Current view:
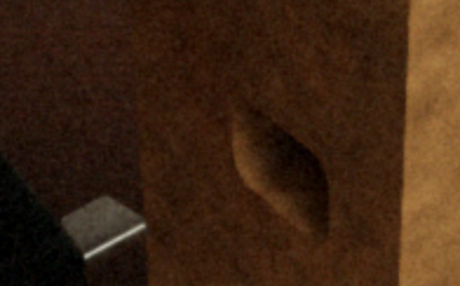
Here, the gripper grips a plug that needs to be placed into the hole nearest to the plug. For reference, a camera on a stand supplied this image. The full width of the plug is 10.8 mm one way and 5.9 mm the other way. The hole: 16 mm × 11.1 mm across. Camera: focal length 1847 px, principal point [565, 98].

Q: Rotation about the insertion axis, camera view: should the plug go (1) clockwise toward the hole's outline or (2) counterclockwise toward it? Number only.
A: 1

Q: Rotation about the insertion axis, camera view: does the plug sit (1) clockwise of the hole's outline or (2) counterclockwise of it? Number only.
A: 2

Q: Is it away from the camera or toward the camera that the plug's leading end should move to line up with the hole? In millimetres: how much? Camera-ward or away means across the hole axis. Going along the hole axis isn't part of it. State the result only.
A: away, 2.7 mm

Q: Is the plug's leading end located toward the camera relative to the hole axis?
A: yes

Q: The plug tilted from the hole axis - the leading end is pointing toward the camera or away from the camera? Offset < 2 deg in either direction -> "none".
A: toward

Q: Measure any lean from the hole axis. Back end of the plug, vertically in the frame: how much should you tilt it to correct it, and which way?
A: 4°, up

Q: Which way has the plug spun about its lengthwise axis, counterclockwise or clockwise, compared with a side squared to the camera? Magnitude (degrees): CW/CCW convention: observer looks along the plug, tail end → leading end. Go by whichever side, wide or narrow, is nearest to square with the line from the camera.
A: clockwise, 30 deg

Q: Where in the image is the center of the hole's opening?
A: [279, 170]

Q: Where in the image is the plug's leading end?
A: [127, 215]

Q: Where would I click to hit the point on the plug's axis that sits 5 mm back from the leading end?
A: [81, 240]

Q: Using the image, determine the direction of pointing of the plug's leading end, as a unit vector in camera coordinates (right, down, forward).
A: [0.73, -0.43, 0.53]

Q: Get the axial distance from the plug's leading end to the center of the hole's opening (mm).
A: 17.6 mm

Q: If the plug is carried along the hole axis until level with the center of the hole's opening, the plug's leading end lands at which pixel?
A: [281, 144]

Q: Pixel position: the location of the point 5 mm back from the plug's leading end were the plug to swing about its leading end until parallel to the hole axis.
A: [80, 236]
